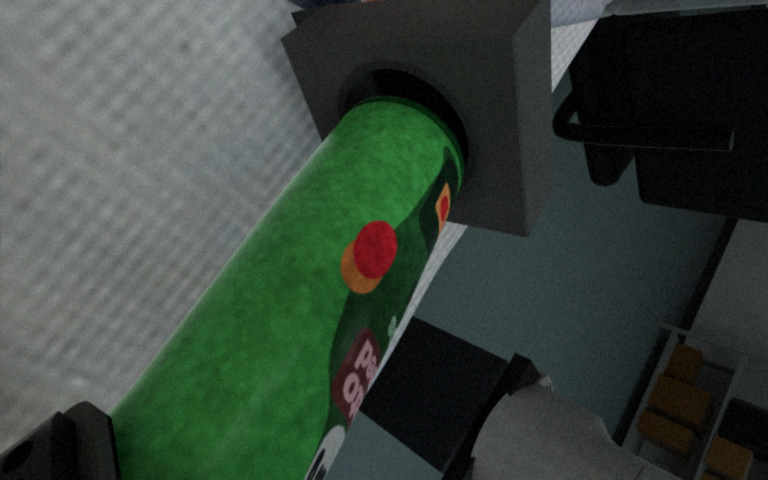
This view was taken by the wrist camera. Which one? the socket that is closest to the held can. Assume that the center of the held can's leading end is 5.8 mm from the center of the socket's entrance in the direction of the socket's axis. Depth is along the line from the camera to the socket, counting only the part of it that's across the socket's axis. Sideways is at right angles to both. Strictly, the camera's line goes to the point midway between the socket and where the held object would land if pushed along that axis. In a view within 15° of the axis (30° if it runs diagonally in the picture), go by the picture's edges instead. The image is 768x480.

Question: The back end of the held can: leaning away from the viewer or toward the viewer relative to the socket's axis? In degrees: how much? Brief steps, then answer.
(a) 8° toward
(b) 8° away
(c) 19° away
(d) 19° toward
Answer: Leading end at (399, 158)
50 mm back along its center line: (357, 225)
If it were straight, that would be at (344, 226)
The difference has a component of 8.1 px toward the viewer
At about 1.19 px/mm, that's 8.1 / 1.19 = 6.8 mm
Its back end leans asin(6.8 / 50) = 8° that way, so its leading end points away from the viewer
Answer: a
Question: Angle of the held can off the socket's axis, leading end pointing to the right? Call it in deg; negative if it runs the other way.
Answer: -5
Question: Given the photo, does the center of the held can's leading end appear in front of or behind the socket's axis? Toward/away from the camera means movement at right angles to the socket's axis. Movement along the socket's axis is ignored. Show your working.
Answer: Leading end at (399, 158), socket at (404, 135)
Gap along the axis ≈ 5.8 mm
Pushed straight in, it lands at (404, 151)
Its miss has a component of 11.3 px away from the viewer
Scale that way ≈ 1.4 px/mm
Offset = 11.3 / 1.4 = 8.1 mm
Answer: behind
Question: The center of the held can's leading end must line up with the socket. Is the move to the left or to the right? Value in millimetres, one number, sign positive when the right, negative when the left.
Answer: -5.2
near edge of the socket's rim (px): (439, 91)
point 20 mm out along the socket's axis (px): (383, 160)
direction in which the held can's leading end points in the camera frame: [0.38, -0.68, 0.63]
